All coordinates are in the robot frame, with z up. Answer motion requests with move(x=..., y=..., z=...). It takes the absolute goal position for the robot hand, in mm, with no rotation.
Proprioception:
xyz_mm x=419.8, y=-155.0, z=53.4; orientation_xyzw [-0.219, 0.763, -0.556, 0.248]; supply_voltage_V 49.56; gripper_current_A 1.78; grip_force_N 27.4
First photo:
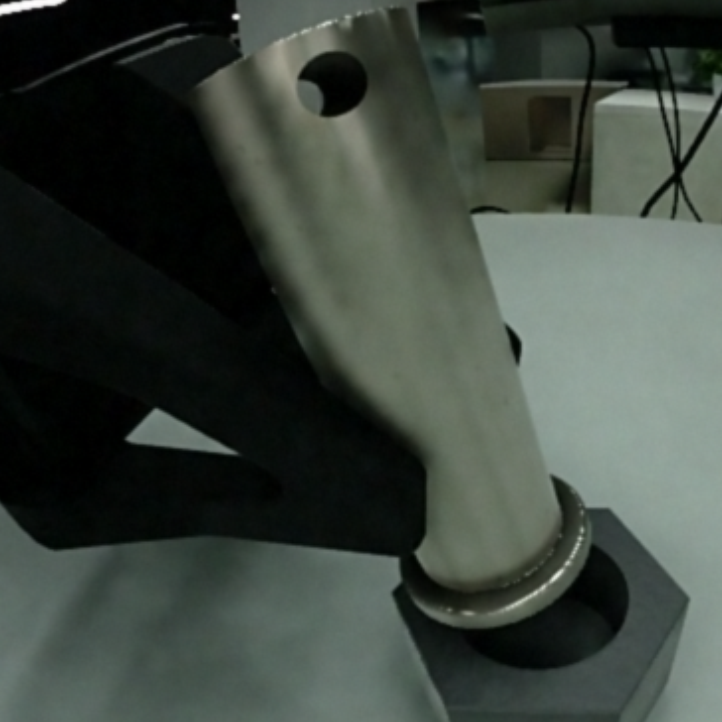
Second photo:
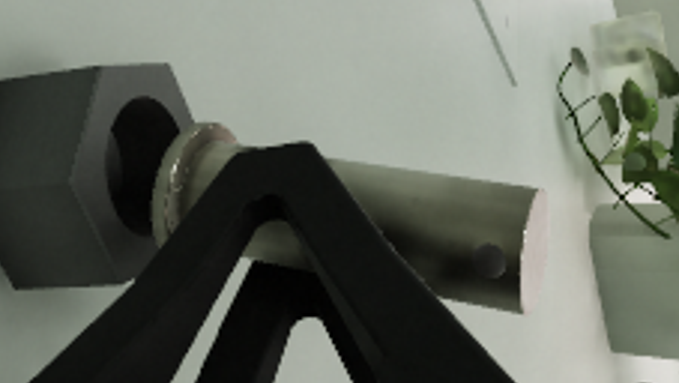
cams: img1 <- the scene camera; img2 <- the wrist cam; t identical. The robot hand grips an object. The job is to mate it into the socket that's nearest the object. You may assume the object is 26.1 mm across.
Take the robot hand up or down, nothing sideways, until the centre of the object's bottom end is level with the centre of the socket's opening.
move(x=419.8, y=-155.0, z=43.1)
